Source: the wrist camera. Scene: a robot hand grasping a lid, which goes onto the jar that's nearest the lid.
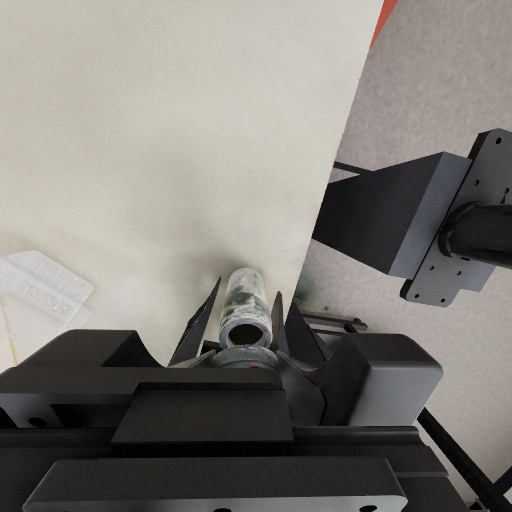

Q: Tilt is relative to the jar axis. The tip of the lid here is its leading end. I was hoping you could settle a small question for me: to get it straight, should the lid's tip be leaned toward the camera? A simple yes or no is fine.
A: No
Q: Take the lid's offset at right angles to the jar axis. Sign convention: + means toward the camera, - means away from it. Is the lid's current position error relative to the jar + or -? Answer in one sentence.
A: The error is -.
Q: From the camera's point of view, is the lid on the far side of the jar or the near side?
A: The far side
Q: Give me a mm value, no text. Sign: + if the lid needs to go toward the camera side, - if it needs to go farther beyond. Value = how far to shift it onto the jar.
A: 8.9
